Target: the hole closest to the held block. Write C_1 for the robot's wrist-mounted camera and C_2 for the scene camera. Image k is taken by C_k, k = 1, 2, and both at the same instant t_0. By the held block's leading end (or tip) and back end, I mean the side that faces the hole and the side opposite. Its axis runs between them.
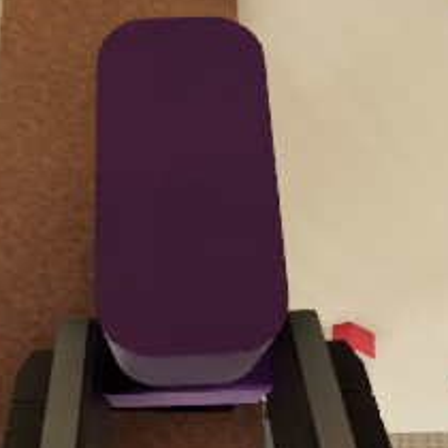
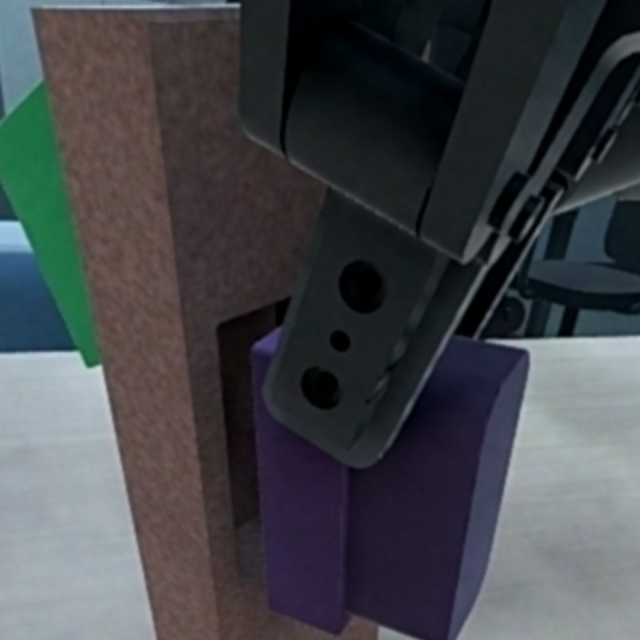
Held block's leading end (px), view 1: (180, 272)
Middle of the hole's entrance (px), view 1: (164, 281)
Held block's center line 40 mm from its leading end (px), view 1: (186, 170)
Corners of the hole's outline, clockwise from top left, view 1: (99, 160), (223, 176), (234, 412), (93, 410)
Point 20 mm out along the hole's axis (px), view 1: (187, 246)
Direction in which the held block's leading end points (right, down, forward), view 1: [0.00, 0.27, 0.96]
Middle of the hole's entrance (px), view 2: (284, 445)
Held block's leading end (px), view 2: (299, 459)
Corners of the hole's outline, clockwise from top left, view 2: (215, 324), (337, 278), (331, 527), (238, 591)
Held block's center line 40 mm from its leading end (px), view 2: (483, 512)
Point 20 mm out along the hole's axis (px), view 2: (356, 479)
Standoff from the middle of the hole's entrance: 6.3 mm
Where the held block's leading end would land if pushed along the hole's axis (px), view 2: (277, 449)
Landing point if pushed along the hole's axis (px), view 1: (173, 282)
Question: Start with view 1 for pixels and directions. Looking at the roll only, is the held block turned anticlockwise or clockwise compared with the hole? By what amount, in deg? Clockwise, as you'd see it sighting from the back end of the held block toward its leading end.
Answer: Anticlockwise, 1°
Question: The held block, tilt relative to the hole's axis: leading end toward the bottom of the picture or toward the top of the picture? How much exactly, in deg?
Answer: 0°
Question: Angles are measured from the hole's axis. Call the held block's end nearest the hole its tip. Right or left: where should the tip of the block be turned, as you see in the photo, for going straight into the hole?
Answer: left
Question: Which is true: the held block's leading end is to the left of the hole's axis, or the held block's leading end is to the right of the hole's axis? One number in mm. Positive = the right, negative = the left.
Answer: 2.3
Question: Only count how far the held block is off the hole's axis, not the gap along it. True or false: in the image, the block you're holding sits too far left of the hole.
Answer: False
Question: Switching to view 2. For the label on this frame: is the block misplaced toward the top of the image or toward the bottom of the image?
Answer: Bottom
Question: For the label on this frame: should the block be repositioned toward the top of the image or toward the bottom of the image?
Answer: Top
